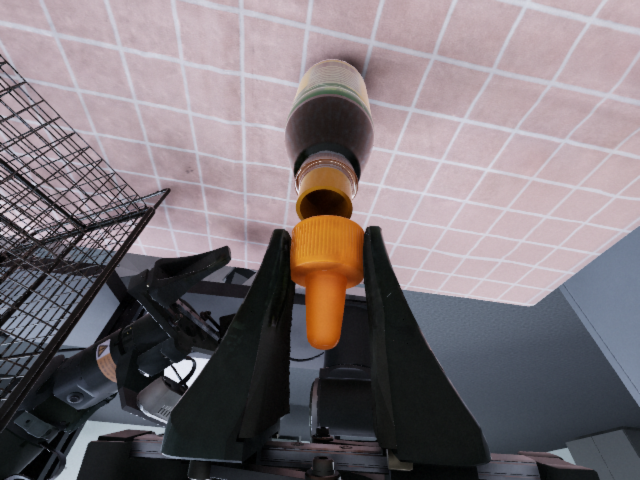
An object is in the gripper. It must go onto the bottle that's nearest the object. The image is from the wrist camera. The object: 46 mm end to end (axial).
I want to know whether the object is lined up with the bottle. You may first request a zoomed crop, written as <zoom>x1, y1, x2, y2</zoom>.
<zoom>220, 130, 480, 390</zoom>
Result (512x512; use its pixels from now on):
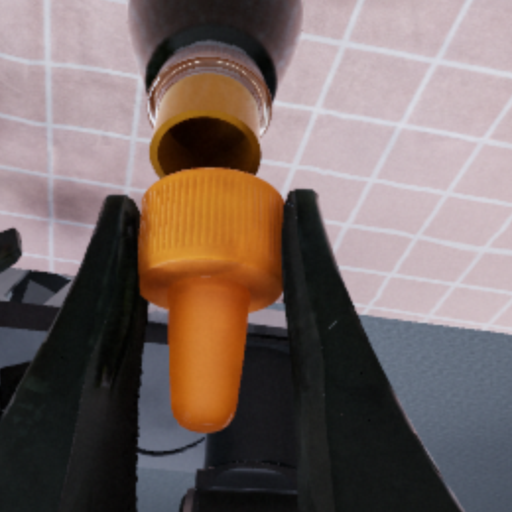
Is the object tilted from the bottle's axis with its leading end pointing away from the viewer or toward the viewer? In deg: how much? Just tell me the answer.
toward, 14 degrees
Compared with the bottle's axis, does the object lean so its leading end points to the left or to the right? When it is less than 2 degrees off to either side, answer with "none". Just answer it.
none
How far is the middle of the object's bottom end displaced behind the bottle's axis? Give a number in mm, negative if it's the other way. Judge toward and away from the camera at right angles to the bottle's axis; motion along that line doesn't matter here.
+5.4
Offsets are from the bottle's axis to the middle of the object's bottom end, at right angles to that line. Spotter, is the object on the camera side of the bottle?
No
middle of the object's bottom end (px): [212, 208]
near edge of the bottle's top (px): [207, 109]
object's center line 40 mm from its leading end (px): [206, 397]
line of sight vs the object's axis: 58 degrees
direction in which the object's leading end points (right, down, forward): [0.04, -0.86, 0.51]
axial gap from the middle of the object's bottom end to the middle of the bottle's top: 10.9 mm
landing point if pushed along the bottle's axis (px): [214, 175]
